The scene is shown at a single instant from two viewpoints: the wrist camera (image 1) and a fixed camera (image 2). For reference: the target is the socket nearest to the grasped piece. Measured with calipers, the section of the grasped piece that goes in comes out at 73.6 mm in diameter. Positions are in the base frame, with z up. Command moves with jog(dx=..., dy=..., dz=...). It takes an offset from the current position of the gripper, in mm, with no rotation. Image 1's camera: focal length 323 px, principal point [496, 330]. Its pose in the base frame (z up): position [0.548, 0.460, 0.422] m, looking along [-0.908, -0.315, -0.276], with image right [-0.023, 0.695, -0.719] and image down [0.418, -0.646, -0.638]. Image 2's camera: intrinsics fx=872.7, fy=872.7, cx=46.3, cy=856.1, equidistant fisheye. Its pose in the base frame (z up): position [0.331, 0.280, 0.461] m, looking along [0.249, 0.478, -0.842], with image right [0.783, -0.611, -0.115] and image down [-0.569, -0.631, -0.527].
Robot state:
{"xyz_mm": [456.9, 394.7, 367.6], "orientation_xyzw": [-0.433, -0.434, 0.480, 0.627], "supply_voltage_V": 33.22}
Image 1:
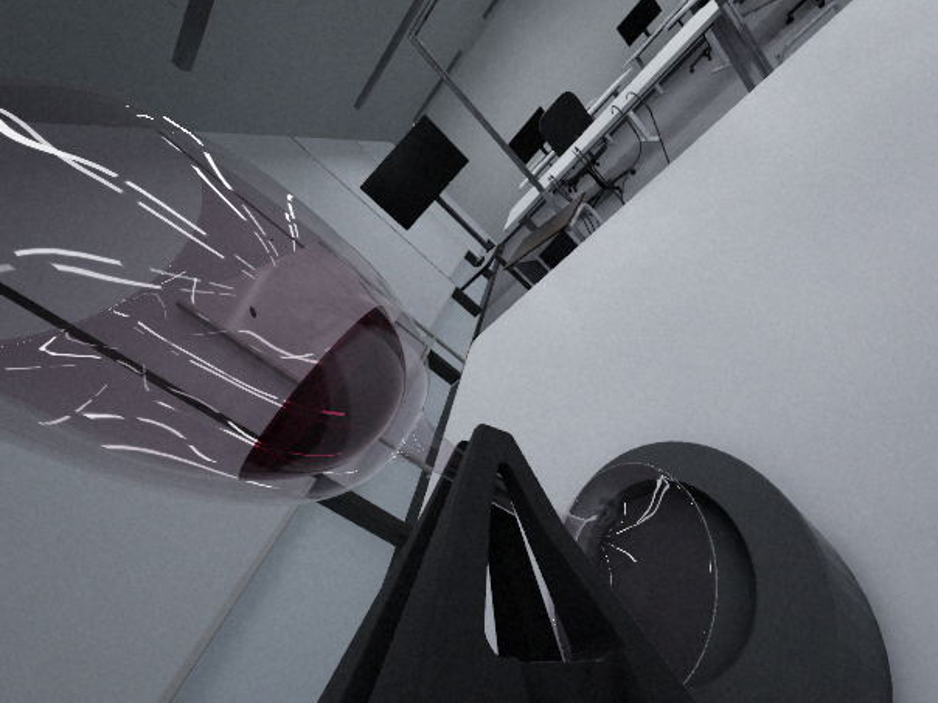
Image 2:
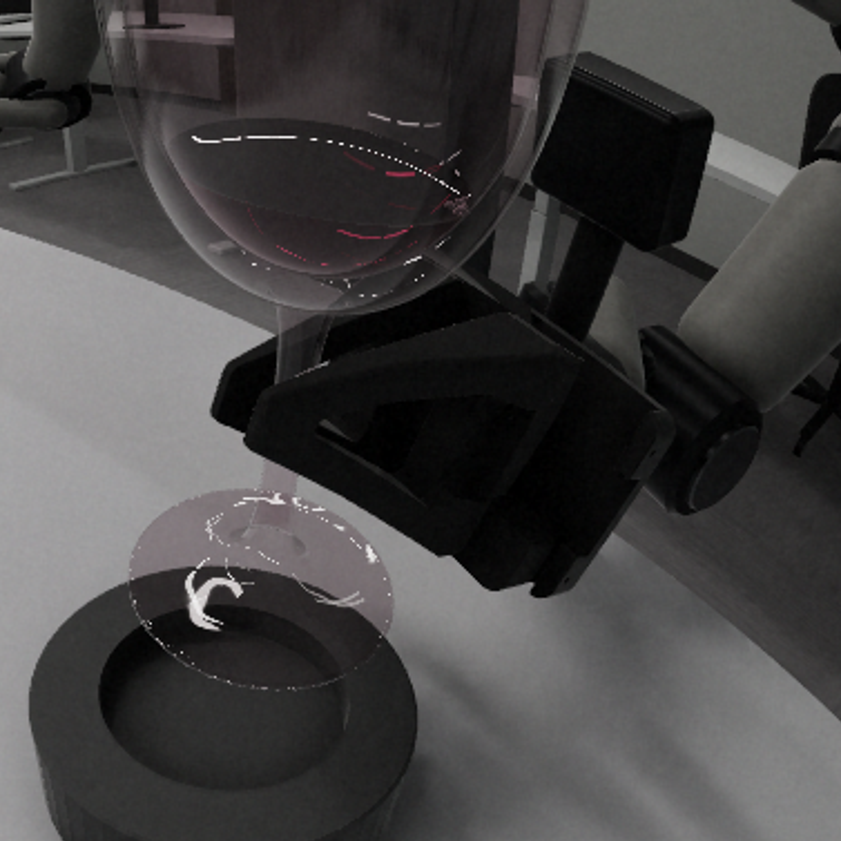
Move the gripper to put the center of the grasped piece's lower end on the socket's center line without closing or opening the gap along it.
jog(dx=-13.1, dy=-0.3, dz=0.0)
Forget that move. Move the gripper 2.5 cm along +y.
jog(dx=0.0, dy=25.0, dz=0.0)
